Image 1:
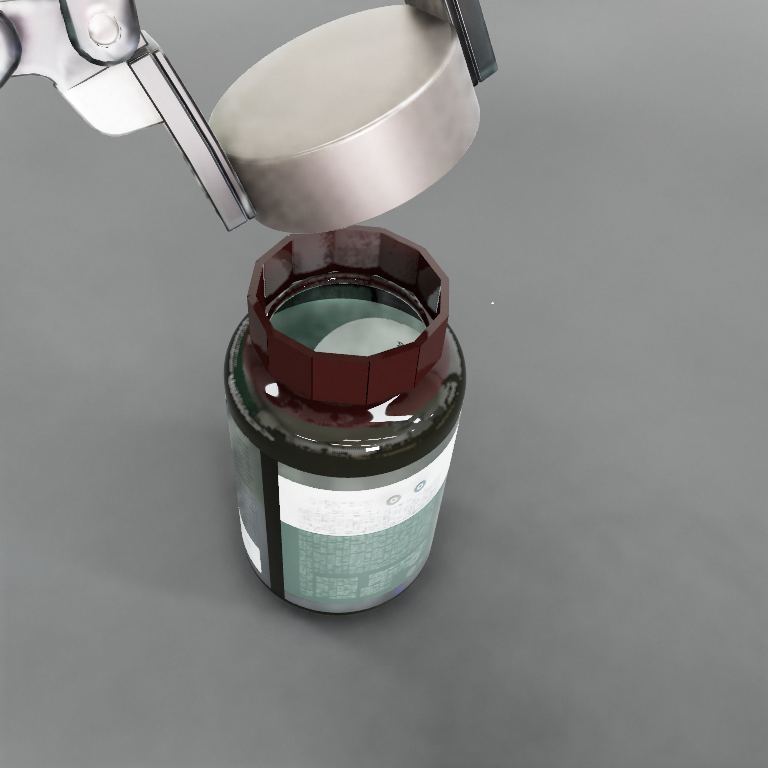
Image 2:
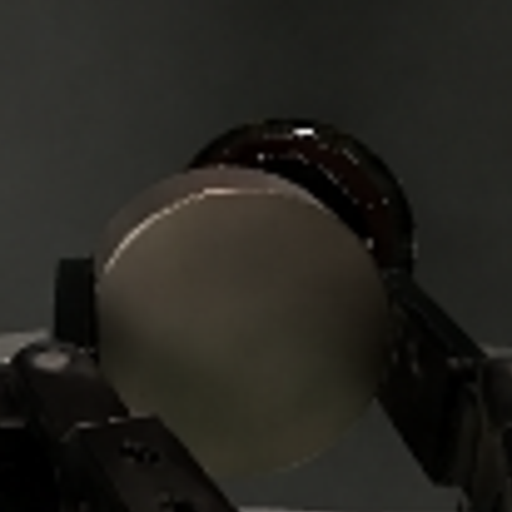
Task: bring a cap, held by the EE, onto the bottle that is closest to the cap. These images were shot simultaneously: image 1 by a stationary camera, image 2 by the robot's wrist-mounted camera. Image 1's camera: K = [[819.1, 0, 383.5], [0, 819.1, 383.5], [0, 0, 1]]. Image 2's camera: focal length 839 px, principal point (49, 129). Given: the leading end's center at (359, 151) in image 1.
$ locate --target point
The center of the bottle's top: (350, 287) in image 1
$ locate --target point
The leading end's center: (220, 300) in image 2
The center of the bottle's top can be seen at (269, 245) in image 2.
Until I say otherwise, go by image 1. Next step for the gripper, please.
Swing the cap's back end 24.7 degrees right and 2.7 degrees toward the camera, pivoting on its leading end. Move the cap 0.5 mm left and 10.8 mm toward the camera. Then push it straight on.
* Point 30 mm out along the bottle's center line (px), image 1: (355, 181)
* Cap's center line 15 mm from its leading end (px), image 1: (331, 89)
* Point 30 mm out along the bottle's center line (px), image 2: (250, 255)
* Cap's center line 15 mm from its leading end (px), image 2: (235, 332)
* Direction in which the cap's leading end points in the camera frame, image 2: [0.02, -0.18, 0.98]
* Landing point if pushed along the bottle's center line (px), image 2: (243, 284)
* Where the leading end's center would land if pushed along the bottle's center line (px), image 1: (353, 257)
